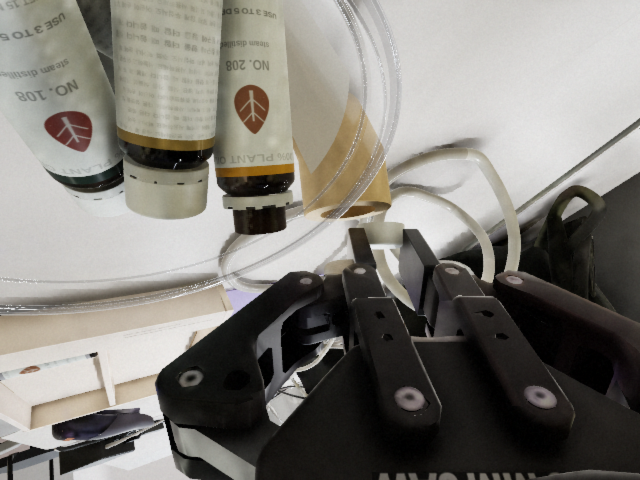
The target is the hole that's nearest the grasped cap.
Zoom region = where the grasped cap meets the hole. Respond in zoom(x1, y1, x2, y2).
zoom(270, 100, 470, 300)
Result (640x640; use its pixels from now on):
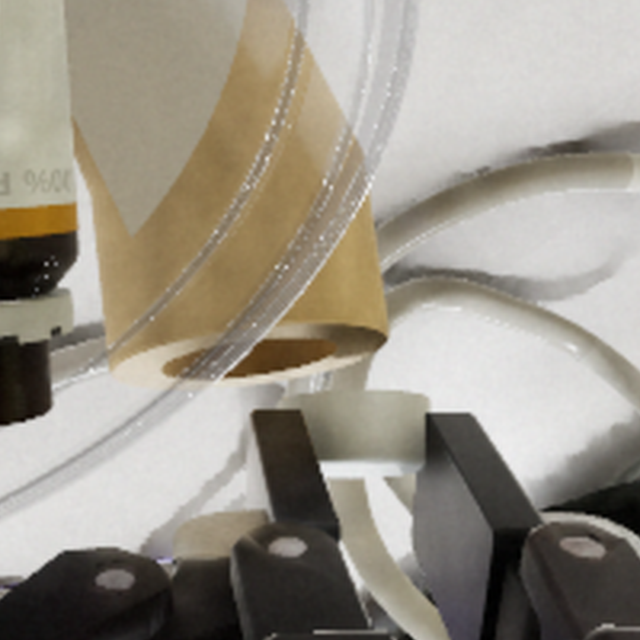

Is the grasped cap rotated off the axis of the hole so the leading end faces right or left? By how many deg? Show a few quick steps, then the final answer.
Leading end at (353, 401)
10 mm back along its center line: (354, 470)
If it were straight, that would be at (362, 469)
The difference has a component of 8.2 px left
At about 7.04 px/mm, that's 8.2 / 7.04 = 1.2 mm
Its rear end leans asin(1.2 / 10) = 7° that way, so its leading end points right
Answer: right, 7°

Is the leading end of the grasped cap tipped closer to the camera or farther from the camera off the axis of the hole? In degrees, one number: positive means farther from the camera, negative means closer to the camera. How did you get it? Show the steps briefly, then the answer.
If it were straight, the grasped cap would be seen about 81° from end-on
It's seen about 81° from end-on
Its rear end leans 81 - 81 = 0°
Answer: 0

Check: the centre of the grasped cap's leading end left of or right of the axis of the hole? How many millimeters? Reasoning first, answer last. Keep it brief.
Leading end at (353, 401), hole at (248, 360)
Gap along the axis ≈ 8.1 mm
Pushed straight in, it lands at (346, 347)
Its miss has a component of 98.1 px right
Scale that way ≈ 6.88 px/mm
Offset = 98.1 / 6.88 = 14.3 mm
Answer: right, 14.3 mm
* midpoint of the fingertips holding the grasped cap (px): (355, 476)
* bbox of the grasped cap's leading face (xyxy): [278, 388, 430, 412]
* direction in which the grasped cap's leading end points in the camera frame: [0.00, -0.99, 0.12]
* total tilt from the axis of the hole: 7°
